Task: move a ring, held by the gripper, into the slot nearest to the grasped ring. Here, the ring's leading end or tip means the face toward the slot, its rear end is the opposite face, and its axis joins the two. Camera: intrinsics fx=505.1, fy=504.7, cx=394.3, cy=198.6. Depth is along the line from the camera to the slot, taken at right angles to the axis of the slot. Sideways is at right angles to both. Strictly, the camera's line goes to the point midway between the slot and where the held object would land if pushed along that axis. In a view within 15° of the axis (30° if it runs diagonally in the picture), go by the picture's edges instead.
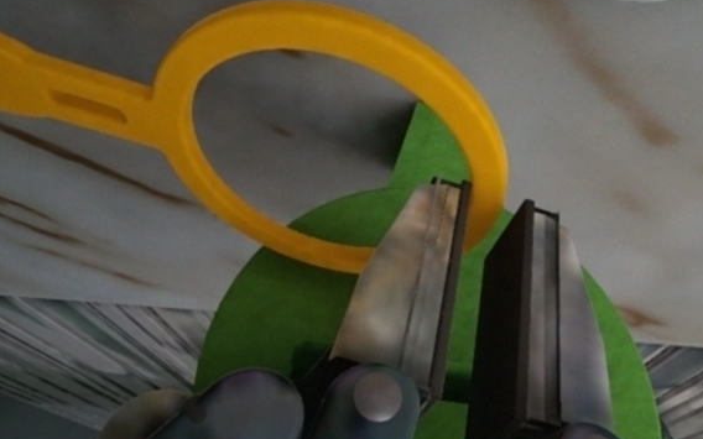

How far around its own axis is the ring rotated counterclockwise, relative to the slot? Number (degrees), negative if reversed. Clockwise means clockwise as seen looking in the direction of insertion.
-8
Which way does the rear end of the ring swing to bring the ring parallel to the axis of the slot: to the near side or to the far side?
near side
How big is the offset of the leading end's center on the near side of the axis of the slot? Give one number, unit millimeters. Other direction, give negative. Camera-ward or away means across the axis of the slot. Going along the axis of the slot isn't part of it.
-11
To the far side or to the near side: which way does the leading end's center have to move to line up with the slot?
near side
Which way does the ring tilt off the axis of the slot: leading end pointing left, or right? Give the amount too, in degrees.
right, 2°
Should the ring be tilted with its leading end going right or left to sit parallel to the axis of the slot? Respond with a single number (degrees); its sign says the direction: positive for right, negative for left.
-2
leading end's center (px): (314, 258)
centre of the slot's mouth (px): (443, 380)
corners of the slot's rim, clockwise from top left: (295, 339), (582, 380), (587, 419), (287, 380)
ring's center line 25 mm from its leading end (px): (324, 190)
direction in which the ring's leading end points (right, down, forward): [-0.20, 0.59, 0.78]
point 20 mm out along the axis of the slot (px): (476, 351)
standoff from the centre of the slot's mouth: 0 mm
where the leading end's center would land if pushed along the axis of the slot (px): (314, 259)
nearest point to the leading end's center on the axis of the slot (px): (444, 379)
